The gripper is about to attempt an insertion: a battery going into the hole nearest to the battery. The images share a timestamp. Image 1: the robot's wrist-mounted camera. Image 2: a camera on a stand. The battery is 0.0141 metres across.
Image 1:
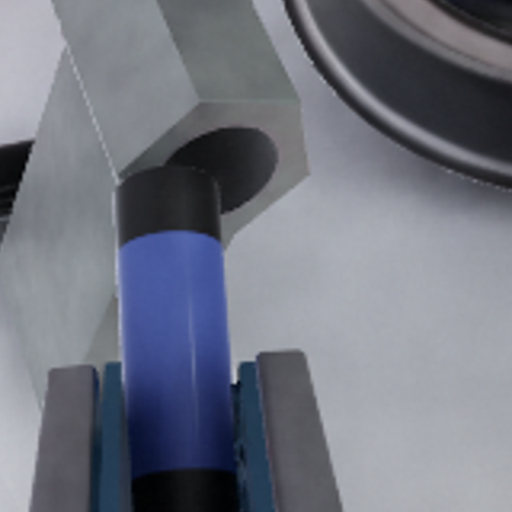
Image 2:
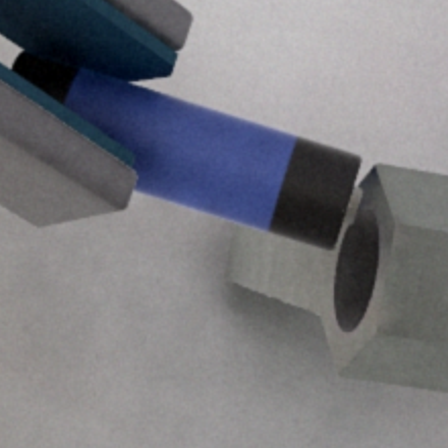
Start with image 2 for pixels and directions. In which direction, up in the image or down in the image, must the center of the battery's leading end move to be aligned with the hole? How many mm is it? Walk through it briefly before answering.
Leading end at (358, 207), hole at (356, 269)
Gap along the axis ≈ 1.5 mm
Pushed straight in, it lands at (368, 209)
Its miss has a component of 61.4 px up in the image
Scale that way ≈ 7.22 px/mm
Offset = 61.4 / 7.22 = 8.5 mm
Answer: down, 8.5 mm
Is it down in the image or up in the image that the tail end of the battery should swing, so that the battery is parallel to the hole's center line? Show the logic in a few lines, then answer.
Leading end at (358, 207)
30 mm back along its center line: (149, 142)
If it were straight, that would be at (149, 171)
The difference has a component of 29.3 px up in the image
At about 7.36 px/mm, that's 29.3 / 7.36 = 4.0 mm
Its tail end leans asin(4.0 / 30) = 8° that way, so its leading end points down in the image
Answer: down
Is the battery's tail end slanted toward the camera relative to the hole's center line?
no
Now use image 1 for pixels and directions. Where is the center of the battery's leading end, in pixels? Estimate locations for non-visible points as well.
(164, 179)
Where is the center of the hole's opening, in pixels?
(216, 174)
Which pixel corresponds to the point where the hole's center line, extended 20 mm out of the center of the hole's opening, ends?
(263, 286)
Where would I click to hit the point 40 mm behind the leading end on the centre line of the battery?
(182, 467)
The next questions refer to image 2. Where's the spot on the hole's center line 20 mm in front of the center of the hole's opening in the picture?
(218, 246)
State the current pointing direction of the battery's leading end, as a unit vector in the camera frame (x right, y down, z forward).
[0.95, 0.30, 0.04]
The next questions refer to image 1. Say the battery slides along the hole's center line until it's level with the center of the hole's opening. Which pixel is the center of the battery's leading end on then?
(161, 171)
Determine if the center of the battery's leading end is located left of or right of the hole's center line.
left
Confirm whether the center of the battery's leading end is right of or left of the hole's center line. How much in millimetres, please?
left, 6.7 mm
